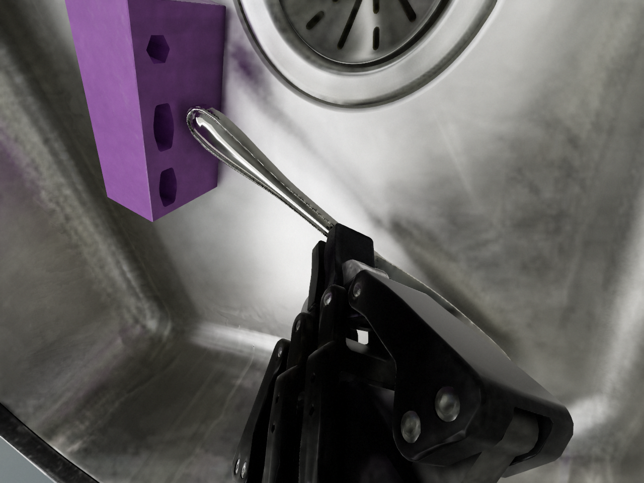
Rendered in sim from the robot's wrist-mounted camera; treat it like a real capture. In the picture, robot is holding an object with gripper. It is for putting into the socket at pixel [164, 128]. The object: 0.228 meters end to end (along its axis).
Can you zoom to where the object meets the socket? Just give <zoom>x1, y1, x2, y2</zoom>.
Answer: <zoom>100, 0, 310, 210</zoom>
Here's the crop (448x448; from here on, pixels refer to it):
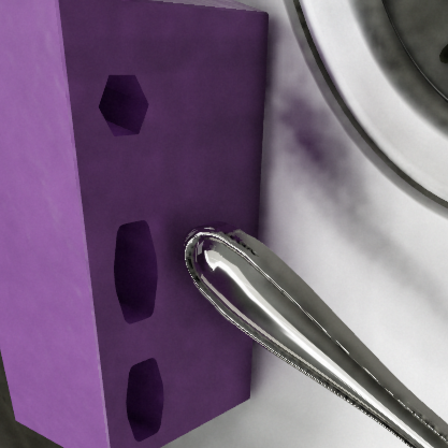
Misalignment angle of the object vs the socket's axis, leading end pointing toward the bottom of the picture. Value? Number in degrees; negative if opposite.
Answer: -14
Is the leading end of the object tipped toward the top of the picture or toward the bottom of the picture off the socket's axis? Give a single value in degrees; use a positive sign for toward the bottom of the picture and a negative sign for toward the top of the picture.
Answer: -14
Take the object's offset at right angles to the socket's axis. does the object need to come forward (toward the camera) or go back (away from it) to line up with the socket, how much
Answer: forward, 7.9 mm
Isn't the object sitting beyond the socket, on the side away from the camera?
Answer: Yes
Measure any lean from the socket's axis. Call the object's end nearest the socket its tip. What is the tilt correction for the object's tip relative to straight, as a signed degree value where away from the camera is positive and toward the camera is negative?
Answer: +13°
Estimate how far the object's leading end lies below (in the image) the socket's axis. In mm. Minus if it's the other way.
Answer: -12.4
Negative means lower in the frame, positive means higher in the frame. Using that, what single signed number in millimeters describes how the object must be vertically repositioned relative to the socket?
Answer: -12.4 mm
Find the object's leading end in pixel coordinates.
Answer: (190, 237)
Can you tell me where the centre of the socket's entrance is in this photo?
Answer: (136, 273)
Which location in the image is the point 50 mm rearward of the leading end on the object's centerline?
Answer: (360, 378)
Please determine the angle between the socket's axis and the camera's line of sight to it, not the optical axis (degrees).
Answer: 48°
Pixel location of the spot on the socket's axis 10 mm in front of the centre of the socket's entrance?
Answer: (171, 290)
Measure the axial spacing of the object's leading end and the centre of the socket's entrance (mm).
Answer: 3.0 mm
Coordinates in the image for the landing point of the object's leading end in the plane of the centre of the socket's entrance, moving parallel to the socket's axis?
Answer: (179, 233)
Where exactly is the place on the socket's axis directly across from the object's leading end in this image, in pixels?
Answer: (147, 279)
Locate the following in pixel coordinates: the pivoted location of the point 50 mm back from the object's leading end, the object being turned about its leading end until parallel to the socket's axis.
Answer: (373, 322)
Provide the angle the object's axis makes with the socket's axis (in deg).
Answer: 20°
